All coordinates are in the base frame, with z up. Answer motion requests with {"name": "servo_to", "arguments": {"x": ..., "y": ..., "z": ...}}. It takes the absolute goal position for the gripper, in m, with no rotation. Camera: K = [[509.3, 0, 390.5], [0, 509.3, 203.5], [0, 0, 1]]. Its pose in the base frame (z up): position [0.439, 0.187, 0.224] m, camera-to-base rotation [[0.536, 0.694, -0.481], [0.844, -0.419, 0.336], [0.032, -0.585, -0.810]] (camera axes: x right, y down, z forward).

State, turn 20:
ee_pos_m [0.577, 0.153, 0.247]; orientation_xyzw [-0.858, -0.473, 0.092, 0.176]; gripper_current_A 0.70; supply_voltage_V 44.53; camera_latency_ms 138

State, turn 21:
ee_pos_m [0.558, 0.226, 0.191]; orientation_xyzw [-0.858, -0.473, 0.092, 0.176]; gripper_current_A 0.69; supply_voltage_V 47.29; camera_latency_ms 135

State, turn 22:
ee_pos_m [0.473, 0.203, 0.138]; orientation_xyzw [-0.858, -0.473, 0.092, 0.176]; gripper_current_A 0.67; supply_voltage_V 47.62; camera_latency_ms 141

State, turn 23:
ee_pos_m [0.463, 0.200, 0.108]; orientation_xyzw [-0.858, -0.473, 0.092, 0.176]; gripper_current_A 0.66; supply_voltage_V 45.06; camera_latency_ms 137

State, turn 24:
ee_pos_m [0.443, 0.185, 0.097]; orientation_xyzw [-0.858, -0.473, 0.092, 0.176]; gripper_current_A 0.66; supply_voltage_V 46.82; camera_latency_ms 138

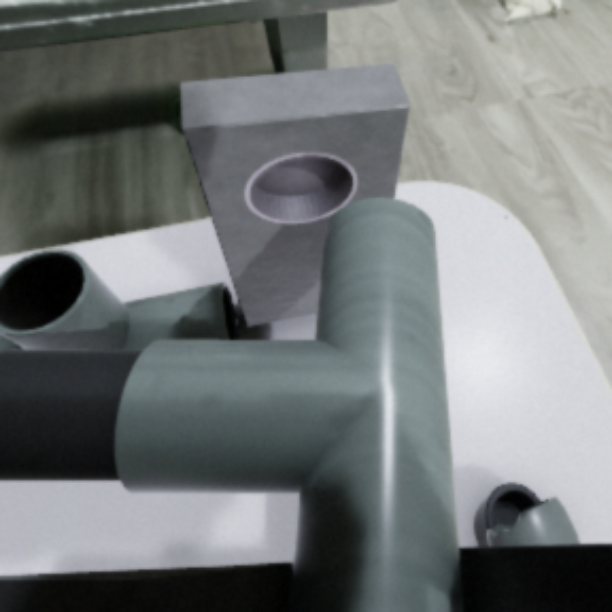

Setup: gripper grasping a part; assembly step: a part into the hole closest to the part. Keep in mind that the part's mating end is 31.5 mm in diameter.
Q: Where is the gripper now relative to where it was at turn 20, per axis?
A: [-0.134, 0.032, -0.150]
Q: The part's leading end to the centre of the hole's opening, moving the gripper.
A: {"name": "servo_to", "arguments": {"x": 0.415, "y": 0.174, "z": 0.093}}
